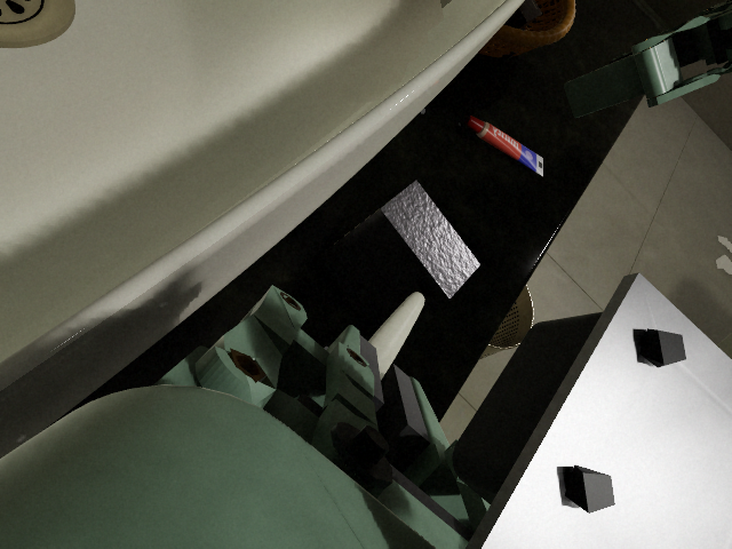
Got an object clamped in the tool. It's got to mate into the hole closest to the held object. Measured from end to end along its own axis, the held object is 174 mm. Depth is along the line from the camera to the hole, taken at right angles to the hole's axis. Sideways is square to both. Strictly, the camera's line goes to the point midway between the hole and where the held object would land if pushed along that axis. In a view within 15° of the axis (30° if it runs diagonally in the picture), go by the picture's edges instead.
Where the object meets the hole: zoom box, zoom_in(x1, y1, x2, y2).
zoom_in(340, 230, 480, 370)
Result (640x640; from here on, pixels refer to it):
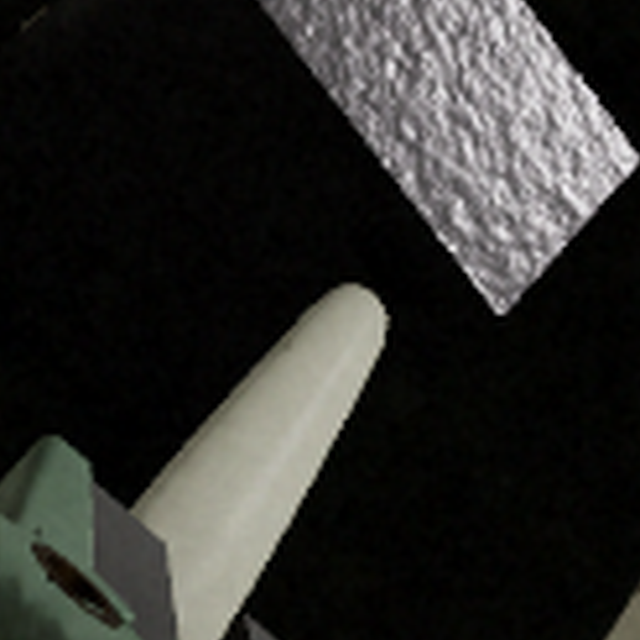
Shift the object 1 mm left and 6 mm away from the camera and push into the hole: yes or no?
No. Tilt the object's rear end 5.7° left and 8.0° away from the camera, pivoting on its leading end. Then make that move, and slide it straight in.
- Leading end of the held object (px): [370, 296]
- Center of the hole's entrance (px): [386, 262]
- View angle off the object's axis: 44.1°
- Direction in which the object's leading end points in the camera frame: [0.48, -0.54, 0.69]
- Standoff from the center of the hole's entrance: 9 mm
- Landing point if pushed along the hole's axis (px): [420, 243]
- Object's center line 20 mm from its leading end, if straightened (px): [248, 424]
